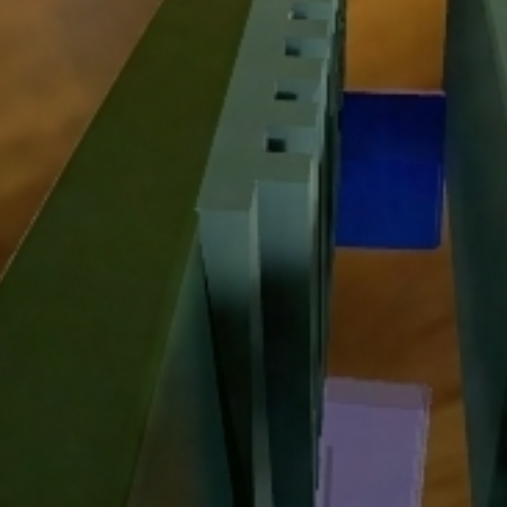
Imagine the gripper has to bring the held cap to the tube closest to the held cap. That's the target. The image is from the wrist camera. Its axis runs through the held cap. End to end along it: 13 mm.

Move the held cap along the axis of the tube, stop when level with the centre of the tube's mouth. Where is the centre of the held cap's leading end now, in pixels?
(371, 418)
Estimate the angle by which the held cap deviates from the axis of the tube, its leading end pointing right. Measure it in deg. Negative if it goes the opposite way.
1
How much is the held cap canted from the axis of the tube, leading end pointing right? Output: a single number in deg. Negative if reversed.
1
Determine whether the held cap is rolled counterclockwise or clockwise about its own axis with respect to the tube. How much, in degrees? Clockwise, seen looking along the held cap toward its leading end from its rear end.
Counterclockwise, 6°
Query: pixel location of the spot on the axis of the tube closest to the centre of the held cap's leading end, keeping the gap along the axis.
(382, 223)
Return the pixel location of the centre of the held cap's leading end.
(382, 244)
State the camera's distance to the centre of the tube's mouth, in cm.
9.7 cm
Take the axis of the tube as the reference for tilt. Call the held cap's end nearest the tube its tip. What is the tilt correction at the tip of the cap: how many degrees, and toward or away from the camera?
11° away from the camera
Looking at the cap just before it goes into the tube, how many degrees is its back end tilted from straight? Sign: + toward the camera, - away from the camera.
-11°
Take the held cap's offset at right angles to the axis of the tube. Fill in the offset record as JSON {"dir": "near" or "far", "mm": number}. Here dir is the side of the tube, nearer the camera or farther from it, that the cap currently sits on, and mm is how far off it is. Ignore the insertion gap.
{"dir": "near", "mm": 4}
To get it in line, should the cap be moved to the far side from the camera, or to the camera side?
To the far side from the camera, 4 mm.
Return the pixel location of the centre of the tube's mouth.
(372, 393)
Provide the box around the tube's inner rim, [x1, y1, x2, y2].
[317, 377, 425, 408]
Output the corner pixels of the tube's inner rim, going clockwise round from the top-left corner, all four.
(322, 377), (425, 386), (423, 408), (317, 398)
